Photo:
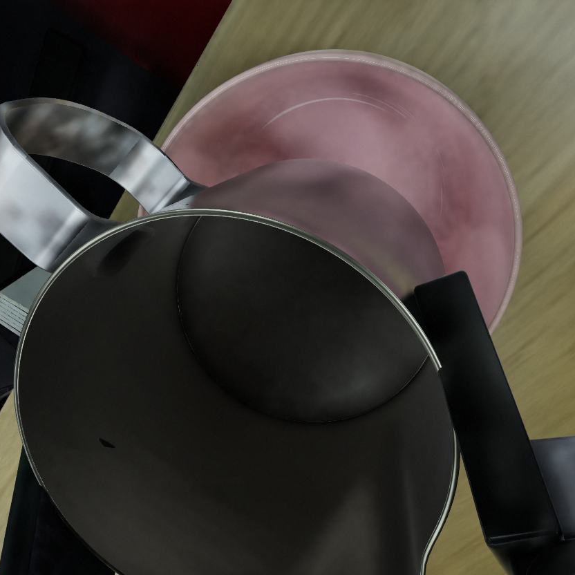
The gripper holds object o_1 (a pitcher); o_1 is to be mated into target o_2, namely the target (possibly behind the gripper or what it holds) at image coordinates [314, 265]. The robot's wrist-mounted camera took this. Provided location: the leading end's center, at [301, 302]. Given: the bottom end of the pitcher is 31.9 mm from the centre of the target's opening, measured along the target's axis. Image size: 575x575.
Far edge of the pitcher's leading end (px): [269, 417]
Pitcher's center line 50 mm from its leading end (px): [262, 364]
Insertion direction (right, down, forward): [0.22, -0.48, 0.85]
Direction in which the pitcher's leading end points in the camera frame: [0.28, -0.34, 0.90]
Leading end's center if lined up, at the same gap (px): [304, 303]
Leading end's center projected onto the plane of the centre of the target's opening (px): [312, 264]
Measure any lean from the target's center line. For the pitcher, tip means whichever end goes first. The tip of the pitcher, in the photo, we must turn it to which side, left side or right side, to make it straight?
left
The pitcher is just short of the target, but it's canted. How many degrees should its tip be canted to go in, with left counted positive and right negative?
+4.9°
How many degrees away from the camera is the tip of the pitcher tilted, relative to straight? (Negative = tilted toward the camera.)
7.5°
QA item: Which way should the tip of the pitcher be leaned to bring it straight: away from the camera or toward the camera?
The tip should be leaned 7.5° toward the camera.
